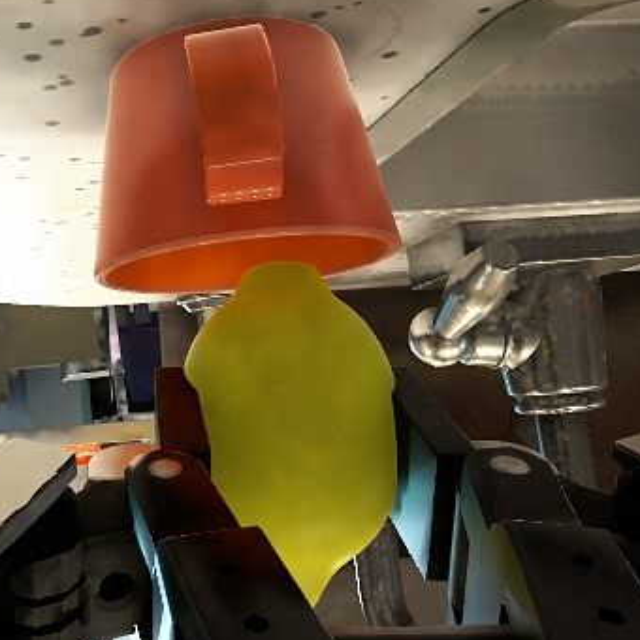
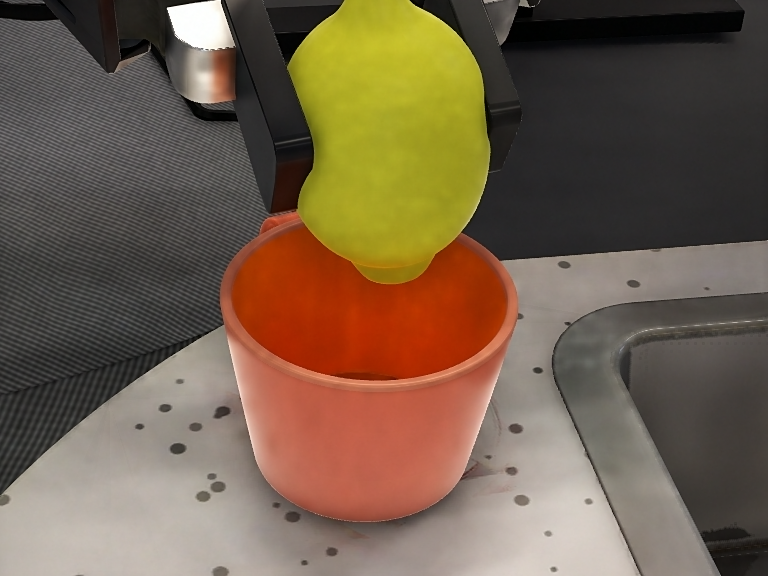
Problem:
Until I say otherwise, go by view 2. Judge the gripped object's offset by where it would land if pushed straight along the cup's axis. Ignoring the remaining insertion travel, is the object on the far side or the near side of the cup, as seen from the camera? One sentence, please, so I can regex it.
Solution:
It is on the far side.
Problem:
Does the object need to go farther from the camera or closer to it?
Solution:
Closer to the camera, by 6 mm.
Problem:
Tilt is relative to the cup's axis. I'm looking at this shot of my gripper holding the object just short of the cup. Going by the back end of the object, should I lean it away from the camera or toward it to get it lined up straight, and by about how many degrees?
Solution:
Toward the camera, 3°
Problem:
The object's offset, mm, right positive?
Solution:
5 mm
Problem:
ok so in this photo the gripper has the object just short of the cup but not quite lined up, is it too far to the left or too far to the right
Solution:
too far to the right
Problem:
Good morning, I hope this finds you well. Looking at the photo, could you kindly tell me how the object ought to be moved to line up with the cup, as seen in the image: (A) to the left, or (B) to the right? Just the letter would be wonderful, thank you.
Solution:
A
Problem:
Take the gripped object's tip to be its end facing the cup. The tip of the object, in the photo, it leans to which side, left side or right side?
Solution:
right
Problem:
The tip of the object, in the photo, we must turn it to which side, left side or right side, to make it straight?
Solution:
left
